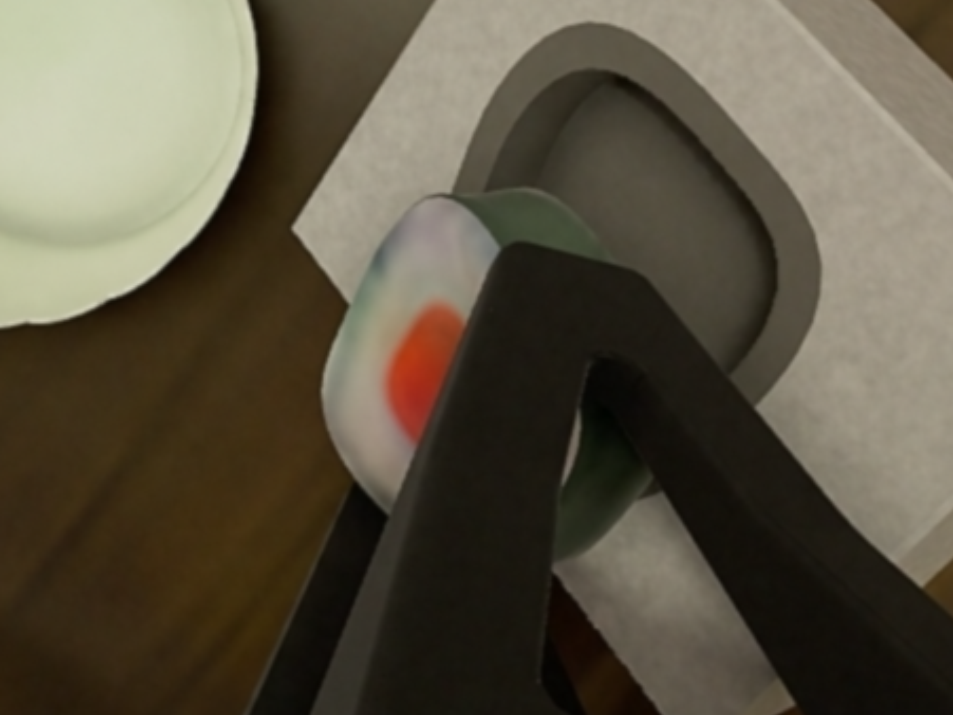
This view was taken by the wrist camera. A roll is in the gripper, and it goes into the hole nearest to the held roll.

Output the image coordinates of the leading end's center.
(546, 377)

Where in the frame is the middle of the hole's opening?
(603, 267)

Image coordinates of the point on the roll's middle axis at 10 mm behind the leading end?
(470, 389)

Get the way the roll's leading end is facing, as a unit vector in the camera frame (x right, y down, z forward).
[0.75, -0.12, 0.65]

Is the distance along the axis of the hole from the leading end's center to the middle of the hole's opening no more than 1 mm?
No

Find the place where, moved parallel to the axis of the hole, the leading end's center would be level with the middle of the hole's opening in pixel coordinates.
(626, 362)

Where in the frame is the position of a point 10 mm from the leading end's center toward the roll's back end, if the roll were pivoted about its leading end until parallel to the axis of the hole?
(482, 389)

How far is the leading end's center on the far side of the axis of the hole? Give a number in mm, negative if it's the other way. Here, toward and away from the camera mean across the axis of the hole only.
-1

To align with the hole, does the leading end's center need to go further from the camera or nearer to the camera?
Further

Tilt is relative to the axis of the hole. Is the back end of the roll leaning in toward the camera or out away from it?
away

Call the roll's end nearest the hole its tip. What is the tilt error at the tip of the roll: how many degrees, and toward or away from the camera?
9° toward the camera
